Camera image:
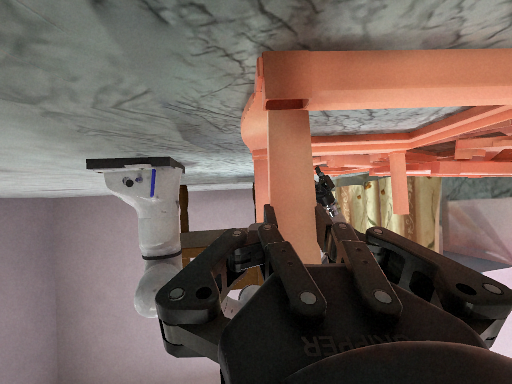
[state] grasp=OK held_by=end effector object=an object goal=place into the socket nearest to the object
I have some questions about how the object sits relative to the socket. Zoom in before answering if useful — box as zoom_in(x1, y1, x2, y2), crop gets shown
zoom_in(170, 80, 370, 280)
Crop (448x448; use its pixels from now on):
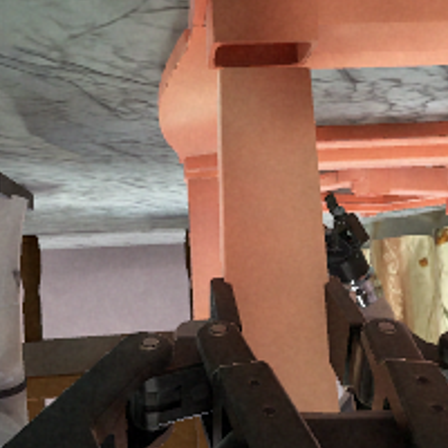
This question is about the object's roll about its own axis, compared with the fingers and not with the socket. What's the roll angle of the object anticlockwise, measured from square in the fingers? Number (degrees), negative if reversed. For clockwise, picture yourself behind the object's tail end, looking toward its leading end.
1
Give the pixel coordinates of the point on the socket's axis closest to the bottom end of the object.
[261, 75]
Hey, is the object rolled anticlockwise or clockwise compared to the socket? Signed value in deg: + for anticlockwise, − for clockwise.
3
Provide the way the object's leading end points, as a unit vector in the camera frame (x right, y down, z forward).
[-0.01, -0.97, 0.26]
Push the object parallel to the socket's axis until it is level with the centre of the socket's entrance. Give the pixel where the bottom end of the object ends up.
[260, 63]
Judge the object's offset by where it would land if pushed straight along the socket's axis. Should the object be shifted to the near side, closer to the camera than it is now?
Yes
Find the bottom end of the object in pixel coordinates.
[261, 83]
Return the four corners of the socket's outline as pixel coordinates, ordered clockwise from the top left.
[216, 44], [315, 41], [299, 64], [211, 67]
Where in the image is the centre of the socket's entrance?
[260, 55]
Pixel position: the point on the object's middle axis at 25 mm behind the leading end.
[264, 138]
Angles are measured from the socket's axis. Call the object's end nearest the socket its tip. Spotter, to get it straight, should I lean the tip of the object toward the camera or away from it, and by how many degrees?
Toward the camera, 14°
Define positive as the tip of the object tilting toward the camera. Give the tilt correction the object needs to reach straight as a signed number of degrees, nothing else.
14
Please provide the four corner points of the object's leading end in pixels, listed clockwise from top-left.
[218, 68], [311, 67], [300, 96], [216, 97]
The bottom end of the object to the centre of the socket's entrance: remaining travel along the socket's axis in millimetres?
7.9 mm
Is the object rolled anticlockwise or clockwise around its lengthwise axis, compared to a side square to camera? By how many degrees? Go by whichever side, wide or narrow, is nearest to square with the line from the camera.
10 degrees clockwise
